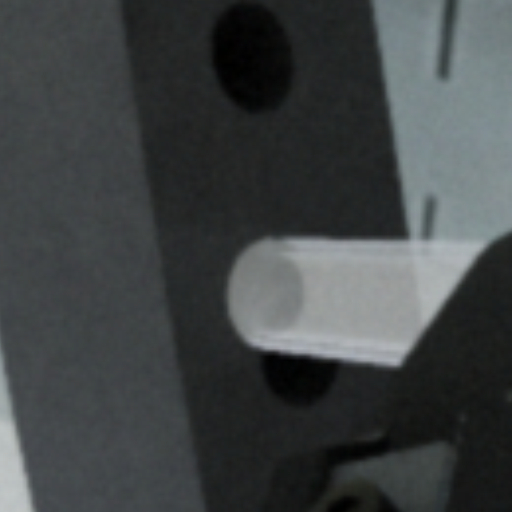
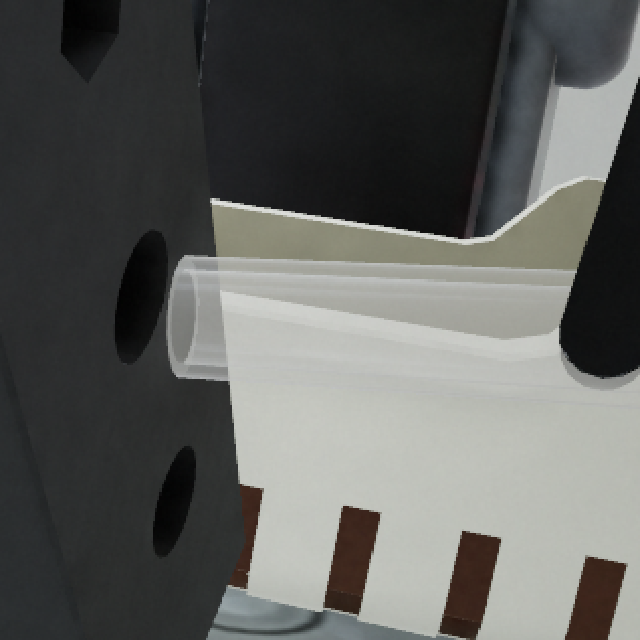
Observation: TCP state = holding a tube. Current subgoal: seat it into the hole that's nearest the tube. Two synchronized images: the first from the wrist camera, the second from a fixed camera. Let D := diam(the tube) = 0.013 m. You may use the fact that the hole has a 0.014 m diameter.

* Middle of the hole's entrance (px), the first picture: [300, 350]
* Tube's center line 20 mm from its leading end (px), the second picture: [374, 327]
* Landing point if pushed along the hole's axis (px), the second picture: [167, 313]
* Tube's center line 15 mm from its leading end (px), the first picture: [358, 299]
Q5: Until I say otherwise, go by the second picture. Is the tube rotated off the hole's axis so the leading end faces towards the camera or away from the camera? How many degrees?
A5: 2.0° towards
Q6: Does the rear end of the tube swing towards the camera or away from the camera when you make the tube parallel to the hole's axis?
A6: Towards
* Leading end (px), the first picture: [271, 293]
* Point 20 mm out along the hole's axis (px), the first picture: [432, 346]
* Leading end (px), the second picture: [183, 316]
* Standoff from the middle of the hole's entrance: 2 mm
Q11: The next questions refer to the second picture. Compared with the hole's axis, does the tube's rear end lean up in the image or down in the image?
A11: Up
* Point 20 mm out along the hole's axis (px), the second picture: [335, 338]
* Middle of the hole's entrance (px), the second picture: [141, 297]
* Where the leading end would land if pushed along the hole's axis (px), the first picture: [261, 294]
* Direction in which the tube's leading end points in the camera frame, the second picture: [-0.93, -0.06, 0.37]
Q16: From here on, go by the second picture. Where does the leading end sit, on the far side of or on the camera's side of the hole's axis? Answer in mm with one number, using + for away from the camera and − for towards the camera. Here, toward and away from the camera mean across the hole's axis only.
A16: 9
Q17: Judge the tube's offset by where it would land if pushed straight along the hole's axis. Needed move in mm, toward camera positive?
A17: 9 mm
